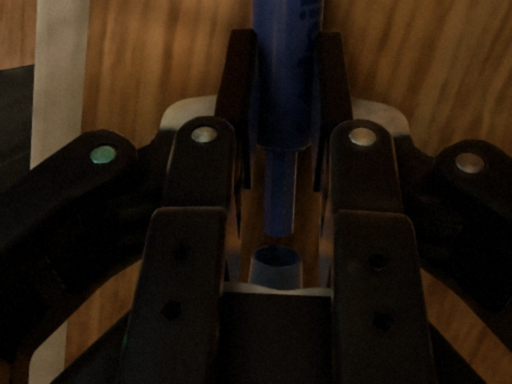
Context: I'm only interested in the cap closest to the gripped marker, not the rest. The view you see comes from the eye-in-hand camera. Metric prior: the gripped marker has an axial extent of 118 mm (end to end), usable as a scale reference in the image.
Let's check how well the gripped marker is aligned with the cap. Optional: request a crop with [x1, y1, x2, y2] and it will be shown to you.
[210, 110, 390, 290]
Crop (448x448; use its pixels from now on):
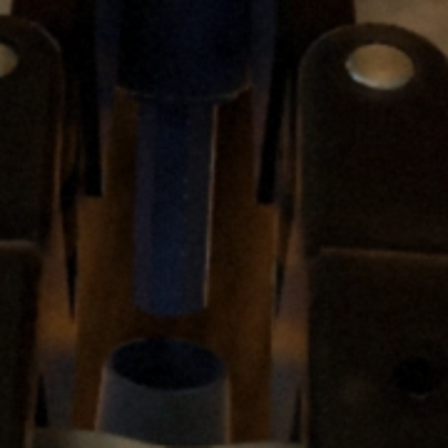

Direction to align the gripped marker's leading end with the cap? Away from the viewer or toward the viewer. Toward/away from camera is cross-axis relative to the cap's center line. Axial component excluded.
toward

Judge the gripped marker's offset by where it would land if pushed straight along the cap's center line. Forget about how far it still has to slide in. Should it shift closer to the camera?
Yes

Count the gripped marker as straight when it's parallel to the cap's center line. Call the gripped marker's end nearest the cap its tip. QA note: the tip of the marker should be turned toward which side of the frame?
Left

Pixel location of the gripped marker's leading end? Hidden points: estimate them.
(170, 301)

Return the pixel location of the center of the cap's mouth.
(166, 363)

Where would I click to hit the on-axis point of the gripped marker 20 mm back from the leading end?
(176, 137)

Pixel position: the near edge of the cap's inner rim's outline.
(164, 390)

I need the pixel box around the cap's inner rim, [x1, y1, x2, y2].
[110, 338, 222, 390]

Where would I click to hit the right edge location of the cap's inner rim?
(223, 367)

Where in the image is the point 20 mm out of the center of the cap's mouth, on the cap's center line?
(178, 204)

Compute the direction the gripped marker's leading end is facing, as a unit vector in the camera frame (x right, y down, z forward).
[-0.02, 0.94, 0.33]

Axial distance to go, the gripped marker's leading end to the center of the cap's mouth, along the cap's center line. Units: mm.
7.3 mm

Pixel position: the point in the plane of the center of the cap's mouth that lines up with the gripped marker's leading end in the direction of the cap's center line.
(166, 356)
